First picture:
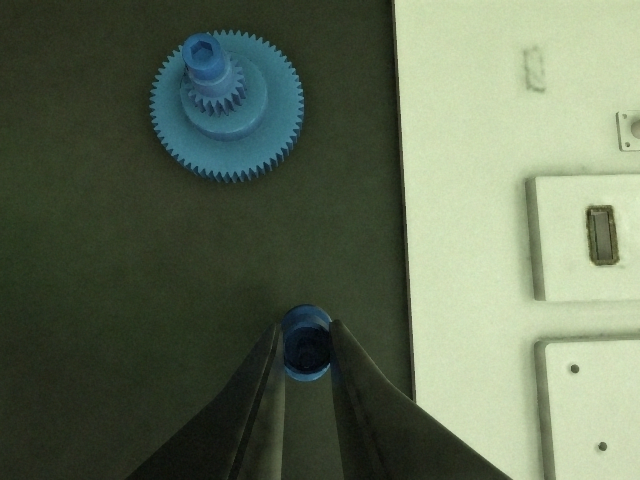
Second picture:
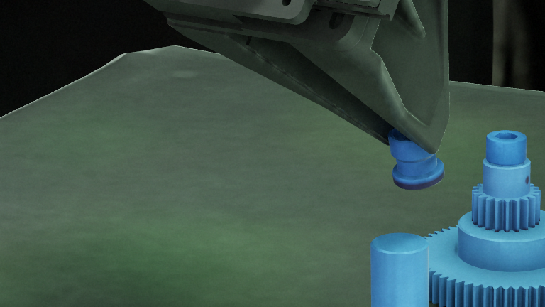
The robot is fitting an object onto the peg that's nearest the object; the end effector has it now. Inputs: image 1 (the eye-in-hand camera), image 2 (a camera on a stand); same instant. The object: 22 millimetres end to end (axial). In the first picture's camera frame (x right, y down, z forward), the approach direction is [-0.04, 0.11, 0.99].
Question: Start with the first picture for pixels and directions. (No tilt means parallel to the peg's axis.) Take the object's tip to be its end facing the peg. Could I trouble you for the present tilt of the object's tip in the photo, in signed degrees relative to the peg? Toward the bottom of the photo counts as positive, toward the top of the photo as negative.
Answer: -13°
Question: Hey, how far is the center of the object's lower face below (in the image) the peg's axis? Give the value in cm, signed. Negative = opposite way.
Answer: -0.87
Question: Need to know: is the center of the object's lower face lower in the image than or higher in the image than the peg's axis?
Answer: higher
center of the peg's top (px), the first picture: [305, 354]
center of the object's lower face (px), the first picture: [306, 329]
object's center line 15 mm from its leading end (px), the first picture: [306, 349]
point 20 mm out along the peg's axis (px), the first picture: [306, 364]
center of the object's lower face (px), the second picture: [419, 177]
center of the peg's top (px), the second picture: [399, 242]
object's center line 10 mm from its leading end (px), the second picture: [414, 146]
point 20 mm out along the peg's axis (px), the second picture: [399, 173]
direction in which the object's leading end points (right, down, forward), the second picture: [0.18, 0.87, 0.46]
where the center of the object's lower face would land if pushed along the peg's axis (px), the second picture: [419, 233]
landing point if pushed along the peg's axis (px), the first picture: [305, 325]
